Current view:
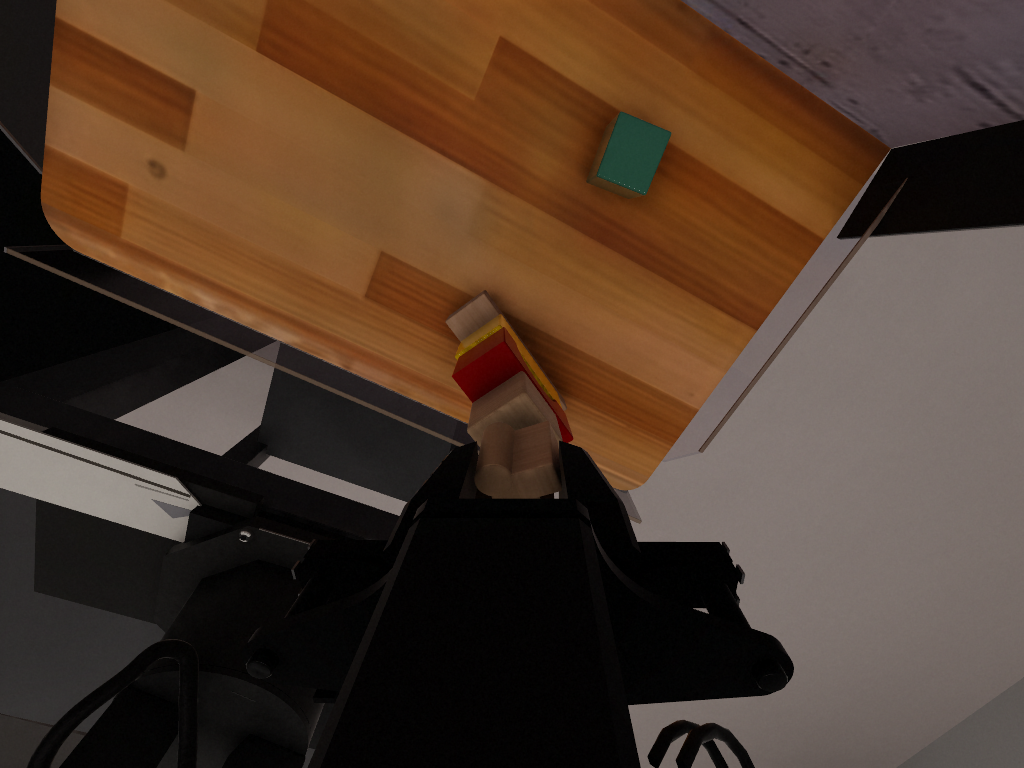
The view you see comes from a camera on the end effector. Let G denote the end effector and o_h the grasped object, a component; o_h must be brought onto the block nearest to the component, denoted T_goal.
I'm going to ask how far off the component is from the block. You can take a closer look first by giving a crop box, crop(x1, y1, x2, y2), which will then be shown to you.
crop(430, 340, 610, 520)
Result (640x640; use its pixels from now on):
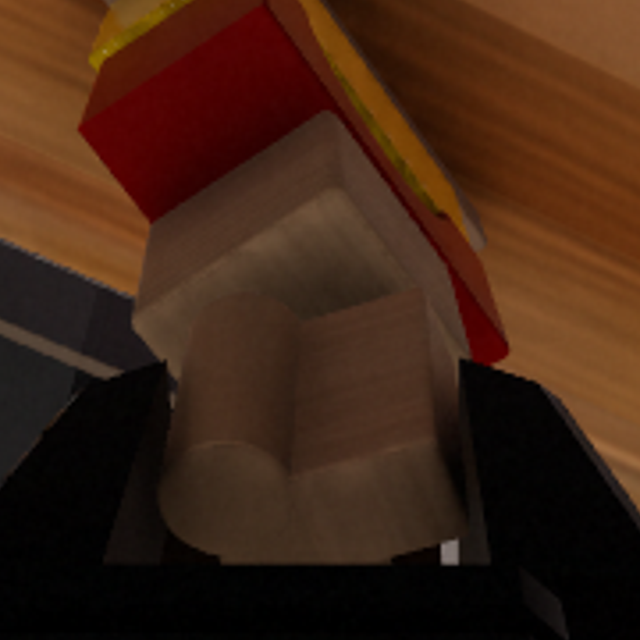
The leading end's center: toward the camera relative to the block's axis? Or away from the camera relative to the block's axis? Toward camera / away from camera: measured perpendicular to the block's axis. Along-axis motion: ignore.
toward
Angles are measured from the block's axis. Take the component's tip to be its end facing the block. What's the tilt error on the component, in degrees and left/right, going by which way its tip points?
3° right
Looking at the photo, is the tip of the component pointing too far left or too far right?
It's pointing too far right.
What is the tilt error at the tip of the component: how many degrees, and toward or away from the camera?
4° toward the camera
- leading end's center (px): [318, 400]
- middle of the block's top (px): [304, 351]
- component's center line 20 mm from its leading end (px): [313, 526]
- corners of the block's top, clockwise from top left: [125, 325], [339, 187], [479, 377], [272, 501]
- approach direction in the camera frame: [-0.01, -0.36, 0.93]
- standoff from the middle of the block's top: 15 mm
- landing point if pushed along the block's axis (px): [315, 333]
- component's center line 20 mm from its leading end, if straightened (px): [324, 514]
